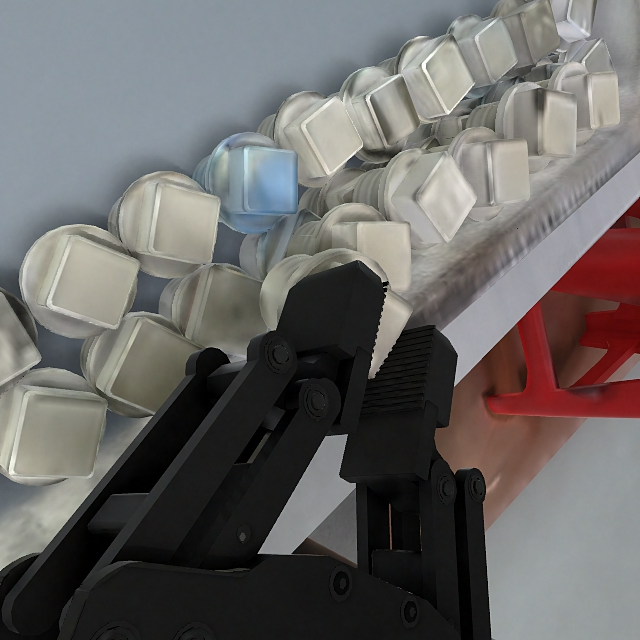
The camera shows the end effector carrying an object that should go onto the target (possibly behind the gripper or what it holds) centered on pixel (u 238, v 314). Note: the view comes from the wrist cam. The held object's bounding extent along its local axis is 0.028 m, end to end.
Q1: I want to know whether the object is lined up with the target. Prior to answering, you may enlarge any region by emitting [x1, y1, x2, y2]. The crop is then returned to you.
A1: [150, 130, 390, 370]
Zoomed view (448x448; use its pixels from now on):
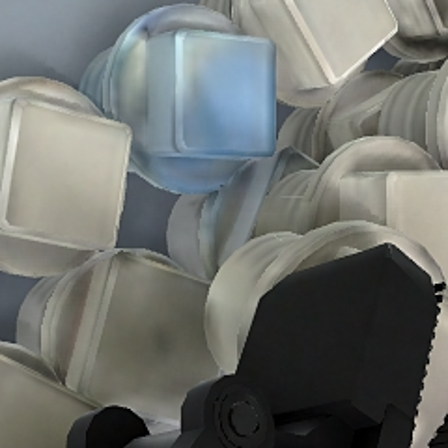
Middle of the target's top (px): [165, 343]
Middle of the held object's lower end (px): [271, 309]
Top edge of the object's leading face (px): [287, 230]
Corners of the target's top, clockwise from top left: [118, 247], [244, 290], [209, 434], [78, 401]
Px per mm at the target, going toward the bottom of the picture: 7.4
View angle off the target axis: 31°
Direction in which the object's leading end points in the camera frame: [-0.53, -0.25, 0.81]
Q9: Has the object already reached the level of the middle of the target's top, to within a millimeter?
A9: No
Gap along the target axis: 22.0 mm
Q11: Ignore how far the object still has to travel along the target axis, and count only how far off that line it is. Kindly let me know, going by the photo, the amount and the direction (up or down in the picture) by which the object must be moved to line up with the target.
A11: Down, 5.8 mm
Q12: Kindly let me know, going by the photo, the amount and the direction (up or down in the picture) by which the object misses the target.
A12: Up, 5.8 mm
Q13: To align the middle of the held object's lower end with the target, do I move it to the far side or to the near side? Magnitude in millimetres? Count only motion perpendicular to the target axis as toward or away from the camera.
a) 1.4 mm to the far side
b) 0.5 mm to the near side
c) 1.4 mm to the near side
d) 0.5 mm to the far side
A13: c
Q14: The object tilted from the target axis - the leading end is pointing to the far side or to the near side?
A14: Far side
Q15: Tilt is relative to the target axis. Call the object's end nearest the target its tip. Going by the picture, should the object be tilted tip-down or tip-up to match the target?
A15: tip-down
